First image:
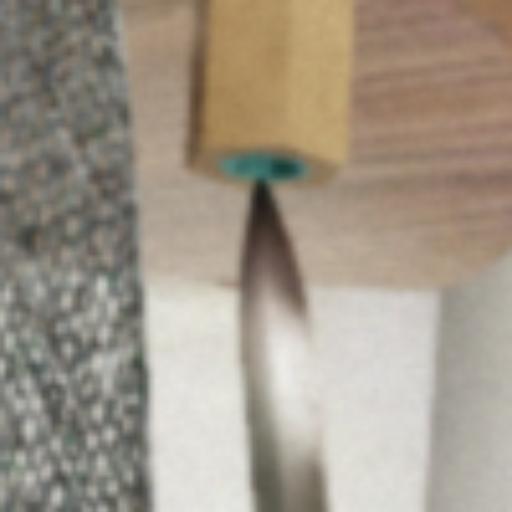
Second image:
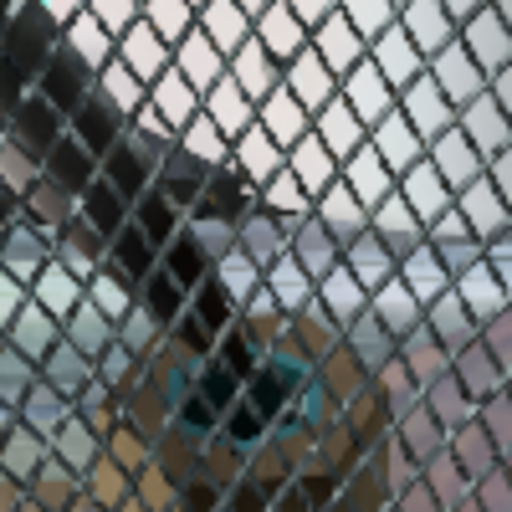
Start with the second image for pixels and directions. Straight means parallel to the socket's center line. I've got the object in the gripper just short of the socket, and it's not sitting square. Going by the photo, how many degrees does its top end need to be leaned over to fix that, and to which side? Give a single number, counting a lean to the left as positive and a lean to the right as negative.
-28.9°
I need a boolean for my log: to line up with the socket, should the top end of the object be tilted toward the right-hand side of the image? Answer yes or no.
yes
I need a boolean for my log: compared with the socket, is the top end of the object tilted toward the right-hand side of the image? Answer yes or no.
no
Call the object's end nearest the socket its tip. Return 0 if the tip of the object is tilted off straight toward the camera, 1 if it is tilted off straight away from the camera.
1
